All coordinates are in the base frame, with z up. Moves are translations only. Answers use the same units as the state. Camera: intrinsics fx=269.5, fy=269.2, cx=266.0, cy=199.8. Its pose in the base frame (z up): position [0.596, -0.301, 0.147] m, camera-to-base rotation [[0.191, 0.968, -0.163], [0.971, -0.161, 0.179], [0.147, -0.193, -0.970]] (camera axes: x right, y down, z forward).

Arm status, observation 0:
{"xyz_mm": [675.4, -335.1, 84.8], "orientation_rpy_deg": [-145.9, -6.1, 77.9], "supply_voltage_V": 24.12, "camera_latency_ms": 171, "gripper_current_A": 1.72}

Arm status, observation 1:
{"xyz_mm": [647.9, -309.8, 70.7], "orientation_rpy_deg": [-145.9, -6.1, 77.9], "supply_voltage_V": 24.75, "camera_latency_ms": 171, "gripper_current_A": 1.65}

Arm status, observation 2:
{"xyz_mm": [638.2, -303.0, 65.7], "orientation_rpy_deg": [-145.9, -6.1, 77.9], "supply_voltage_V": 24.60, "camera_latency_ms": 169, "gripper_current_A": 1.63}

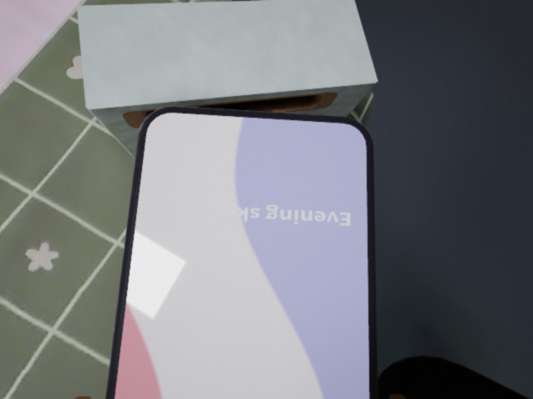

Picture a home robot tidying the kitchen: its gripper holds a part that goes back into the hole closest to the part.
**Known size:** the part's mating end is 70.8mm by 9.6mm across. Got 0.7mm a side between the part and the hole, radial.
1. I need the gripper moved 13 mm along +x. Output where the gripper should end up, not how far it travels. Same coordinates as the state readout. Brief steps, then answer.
Now at [638.2, -303.0, 65.7]
Move by [13.0, 0.0, 0.0]
x: 638.2 + 13.0 = 651.2
y: -303.0 + 0.0 = -303.0
z: 65.7 + 0.0 = 65.7
So: [651.2, -303.0, 65.7]

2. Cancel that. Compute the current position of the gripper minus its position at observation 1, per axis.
[-9.7, 6.8, -5.0]

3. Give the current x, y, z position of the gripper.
[638.2, -303.0, 65.7]
